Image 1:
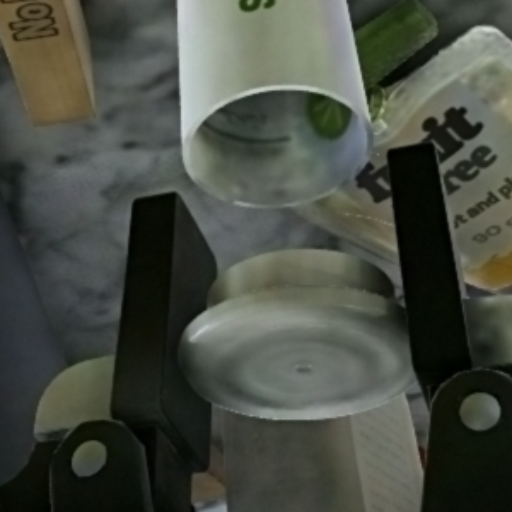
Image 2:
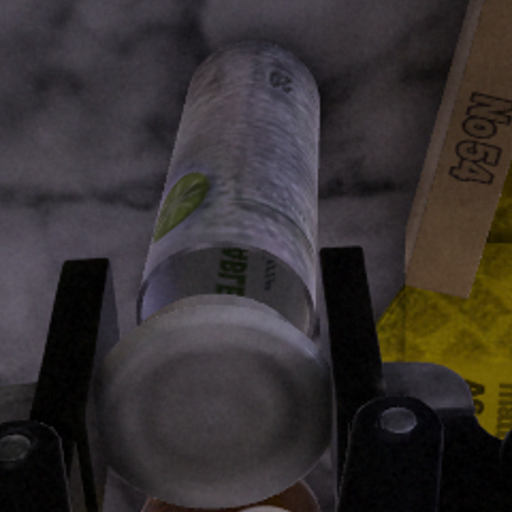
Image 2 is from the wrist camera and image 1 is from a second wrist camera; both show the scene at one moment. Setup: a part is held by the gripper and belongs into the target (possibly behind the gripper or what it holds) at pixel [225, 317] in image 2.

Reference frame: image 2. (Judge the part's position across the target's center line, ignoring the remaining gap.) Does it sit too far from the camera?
No.
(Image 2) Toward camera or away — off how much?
6.9 mm toward the camera.
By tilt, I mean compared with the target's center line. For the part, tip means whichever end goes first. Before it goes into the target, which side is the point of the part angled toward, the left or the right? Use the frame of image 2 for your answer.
It's angled toward the left.
